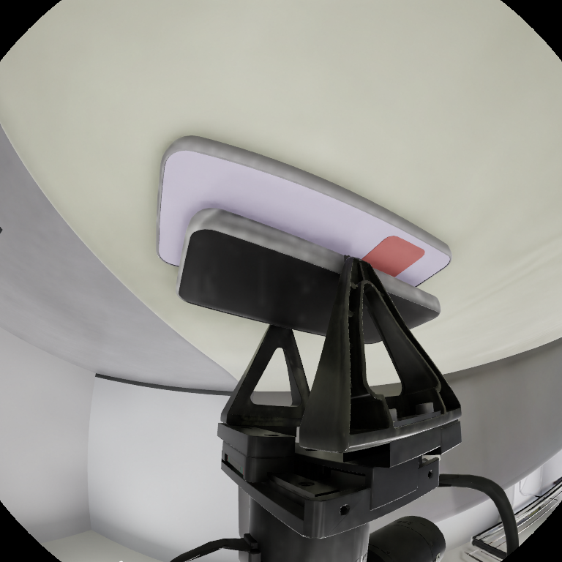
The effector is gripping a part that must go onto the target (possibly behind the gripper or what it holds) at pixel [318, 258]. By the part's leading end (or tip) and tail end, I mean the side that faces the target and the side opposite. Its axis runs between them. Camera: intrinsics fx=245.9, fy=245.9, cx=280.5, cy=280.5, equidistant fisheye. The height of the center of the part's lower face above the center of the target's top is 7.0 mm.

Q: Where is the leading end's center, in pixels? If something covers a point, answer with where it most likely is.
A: (318, 293)
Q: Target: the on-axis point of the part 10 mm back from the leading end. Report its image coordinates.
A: (319, 308)
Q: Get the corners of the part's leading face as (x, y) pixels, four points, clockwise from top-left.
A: (197, 198), (443, 299), (369, 334), (178, 284)
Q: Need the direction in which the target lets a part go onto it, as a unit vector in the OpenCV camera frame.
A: [-0.01, -0.85, 0.52]
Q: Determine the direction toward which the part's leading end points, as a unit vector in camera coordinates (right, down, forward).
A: [0.07, -0.85, 0.52]
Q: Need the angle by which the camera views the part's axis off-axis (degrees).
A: 61.2
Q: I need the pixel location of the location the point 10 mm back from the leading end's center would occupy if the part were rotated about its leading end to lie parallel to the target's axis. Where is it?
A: (320, 308)
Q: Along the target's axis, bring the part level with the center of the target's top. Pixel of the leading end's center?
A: (317, 282)
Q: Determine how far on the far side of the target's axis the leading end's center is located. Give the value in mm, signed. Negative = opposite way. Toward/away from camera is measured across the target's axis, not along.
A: 24.8
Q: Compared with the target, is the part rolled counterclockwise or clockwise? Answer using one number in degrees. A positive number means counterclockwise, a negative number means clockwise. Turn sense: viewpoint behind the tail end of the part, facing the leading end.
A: -1.8
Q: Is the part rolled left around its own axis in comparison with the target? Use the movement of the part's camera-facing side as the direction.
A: No
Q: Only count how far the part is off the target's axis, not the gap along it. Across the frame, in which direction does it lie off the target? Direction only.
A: left
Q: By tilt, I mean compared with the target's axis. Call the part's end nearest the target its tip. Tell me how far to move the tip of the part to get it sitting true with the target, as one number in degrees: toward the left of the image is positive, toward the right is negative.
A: 4.0°
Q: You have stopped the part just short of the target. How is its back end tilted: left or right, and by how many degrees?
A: Left, 4.0°
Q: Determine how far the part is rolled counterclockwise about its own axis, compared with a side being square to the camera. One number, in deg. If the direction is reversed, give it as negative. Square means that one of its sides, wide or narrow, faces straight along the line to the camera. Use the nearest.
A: -33.8
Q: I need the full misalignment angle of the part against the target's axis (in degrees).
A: 4.1
